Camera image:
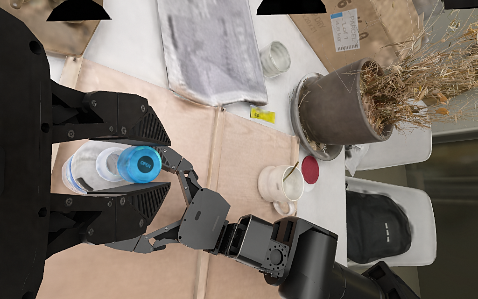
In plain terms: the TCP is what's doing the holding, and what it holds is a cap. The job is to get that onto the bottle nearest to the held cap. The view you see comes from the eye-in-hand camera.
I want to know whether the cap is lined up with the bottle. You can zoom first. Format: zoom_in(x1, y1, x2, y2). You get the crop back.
zoom_in(90, 120, 190, 220)
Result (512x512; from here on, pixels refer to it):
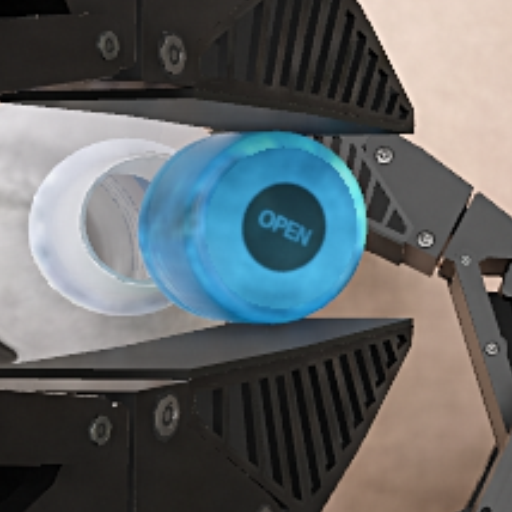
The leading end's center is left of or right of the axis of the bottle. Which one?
right
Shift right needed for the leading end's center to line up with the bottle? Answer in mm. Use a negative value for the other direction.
-6.2
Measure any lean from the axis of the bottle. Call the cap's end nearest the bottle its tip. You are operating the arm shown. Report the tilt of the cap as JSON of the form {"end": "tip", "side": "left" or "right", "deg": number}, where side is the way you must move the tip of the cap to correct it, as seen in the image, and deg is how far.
{"end": "tip", "side": "right", "deg": 10}
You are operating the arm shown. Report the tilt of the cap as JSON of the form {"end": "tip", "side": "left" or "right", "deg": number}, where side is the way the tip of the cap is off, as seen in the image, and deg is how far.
{"end": "tip", "side": "left", "deg": 10}
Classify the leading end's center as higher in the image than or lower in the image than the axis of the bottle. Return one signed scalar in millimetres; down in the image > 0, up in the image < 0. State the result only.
+2.6
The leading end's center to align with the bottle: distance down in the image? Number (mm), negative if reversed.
-2.6
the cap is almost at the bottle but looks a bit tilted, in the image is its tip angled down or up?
its tip is angled up.
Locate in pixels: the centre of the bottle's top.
[152, 220]
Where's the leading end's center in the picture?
[232, 226]
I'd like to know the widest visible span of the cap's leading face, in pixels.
189 px
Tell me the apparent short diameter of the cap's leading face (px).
180 px
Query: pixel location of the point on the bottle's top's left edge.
[73, 216]
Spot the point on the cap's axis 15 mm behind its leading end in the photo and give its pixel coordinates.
[278, 227]
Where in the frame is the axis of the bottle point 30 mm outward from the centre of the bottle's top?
[200, 206]
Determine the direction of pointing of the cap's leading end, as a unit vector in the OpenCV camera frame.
[-0.76, 0.03, 0.65]
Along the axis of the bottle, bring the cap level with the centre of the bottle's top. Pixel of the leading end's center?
[187, 236]
